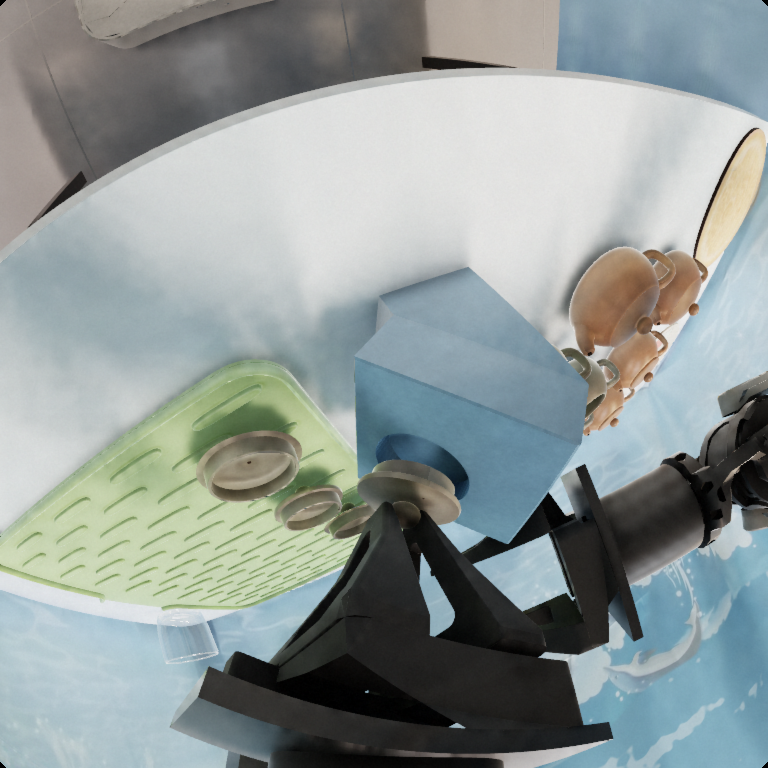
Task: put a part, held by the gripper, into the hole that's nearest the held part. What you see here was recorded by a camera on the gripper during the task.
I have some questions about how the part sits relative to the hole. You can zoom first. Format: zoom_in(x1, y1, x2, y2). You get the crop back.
zoom_in(300, 370, 480, 550)
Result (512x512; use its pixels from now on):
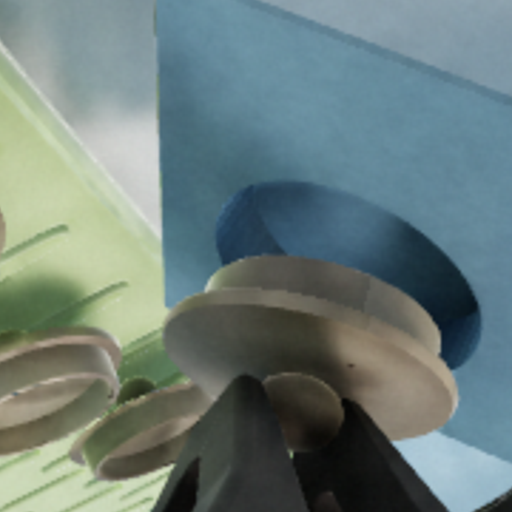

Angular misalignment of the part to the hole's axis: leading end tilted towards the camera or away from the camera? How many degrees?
Towards, 4°

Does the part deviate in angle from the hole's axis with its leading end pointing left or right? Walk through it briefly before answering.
Leading end at (323, 318)
20 mm back along its center line: (287, 438)
If it were straight, that would be at (262, 423)
The difference has a component of 29.9 px right
At about 7.06 px/mm, that's 29.9 / 7.06 = 4.2 mm
Its back end leans asin(4.2 / 20) = 12° that way, so its leading end points left
Answer: Left

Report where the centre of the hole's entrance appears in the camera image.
(343, 287)

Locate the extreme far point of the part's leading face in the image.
(297, 360)

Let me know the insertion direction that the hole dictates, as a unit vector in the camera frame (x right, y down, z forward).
[0.47, -0.59, 0.65]

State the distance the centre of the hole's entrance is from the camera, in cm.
16.5 cm

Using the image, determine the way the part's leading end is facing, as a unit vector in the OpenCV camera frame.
[0.29, -0.72, 0.63]

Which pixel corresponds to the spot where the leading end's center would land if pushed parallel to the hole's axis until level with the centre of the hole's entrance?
(342, 285)
